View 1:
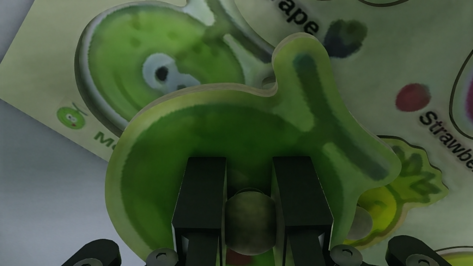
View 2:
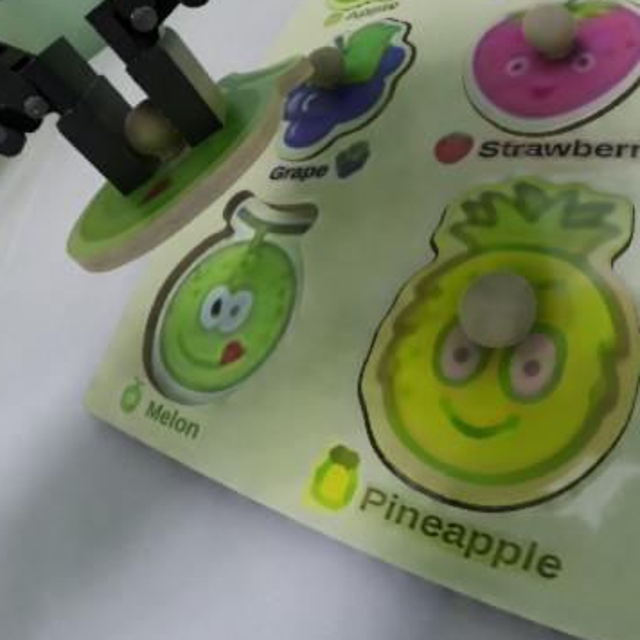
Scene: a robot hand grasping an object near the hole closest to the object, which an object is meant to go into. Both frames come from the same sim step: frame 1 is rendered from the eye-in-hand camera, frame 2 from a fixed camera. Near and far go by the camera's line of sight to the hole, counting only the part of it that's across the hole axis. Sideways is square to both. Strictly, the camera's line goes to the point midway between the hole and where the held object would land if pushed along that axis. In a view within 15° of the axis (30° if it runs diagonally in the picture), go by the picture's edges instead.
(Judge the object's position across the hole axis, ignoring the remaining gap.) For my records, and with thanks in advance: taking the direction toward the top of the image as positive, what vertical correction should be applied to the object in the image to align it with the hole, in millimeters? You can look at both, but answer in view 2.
-18.2 mm
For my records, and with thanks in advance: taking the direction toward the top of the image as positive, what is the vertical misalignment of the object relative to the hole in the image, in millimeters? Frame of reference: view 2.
+18.2 mm
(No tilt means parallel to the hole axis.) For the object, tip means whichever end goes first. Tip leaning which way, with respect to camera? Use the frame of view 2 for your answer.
Toward the camera.
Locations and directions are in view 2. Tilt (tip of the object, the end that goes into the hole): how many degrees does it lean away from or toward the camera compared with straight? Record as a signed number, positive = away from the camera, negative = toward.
-9°
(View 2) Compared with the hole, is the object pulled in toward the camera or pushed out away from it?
Pulled in
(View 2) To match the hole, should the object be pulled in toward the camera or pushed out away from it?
Pushed out
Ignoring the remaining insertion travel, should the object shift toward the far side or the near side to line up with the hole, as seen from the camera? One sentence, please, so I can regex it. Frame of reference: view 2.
It should shift toward the far side.
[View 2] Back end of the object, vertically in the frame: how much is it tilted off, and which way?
9°, up
